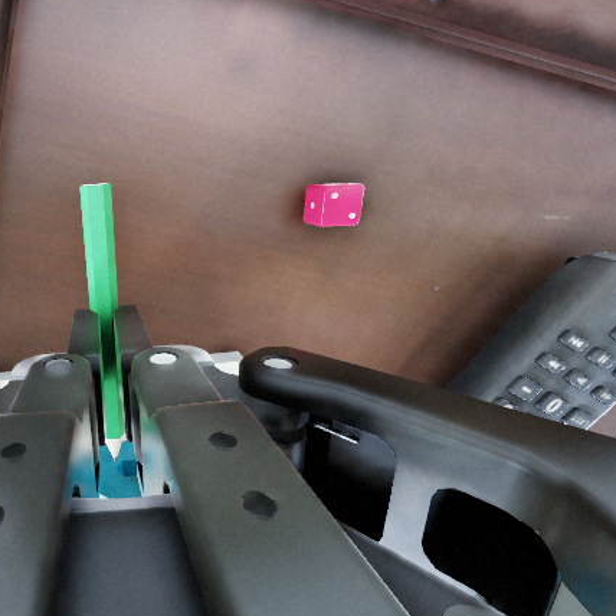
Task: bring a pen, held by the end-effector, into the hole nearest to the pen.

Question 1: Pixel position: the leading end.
(115, 461)
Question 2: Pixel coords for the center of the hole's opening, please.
(129, 467)
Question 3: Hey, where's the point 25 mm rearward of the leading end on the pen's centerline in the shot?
(110, 394)
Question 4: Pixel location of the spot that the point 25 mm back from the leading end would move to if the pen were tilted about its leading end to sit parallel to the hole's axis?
(110, 394)
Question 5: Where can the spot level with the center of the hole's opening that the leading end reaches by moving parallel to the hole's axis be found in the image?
(116, 479)
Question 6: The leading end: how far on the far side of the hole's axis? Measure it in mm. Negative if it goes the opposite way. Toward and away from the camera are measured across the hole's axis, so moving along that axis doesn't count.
-5.1
